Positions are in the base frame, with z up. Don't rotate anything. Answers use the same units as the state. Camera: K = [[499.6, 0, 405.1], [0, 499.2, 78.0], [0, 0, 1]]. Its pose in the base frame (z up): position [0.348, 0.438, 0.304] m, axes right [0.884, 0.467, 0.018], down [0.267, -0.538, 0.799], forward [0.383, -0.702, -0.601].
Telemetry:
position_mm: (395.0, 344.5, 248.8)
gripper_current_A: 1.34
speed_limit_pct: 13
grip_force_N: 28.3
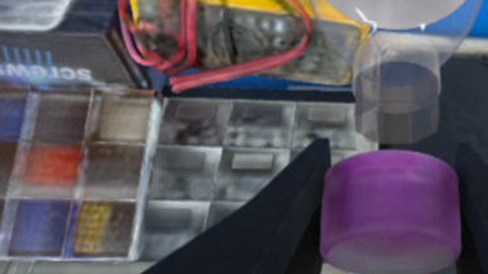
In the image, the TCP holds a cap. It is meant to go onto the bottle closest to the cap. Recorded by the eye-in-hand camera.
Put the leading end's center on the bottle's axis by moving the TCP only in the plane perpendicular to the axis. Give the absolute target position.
(402.8, 332.3, 248.8)

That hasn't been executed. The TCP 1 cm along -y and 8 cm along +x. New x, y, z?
(475.0, 334.5, 248.8)
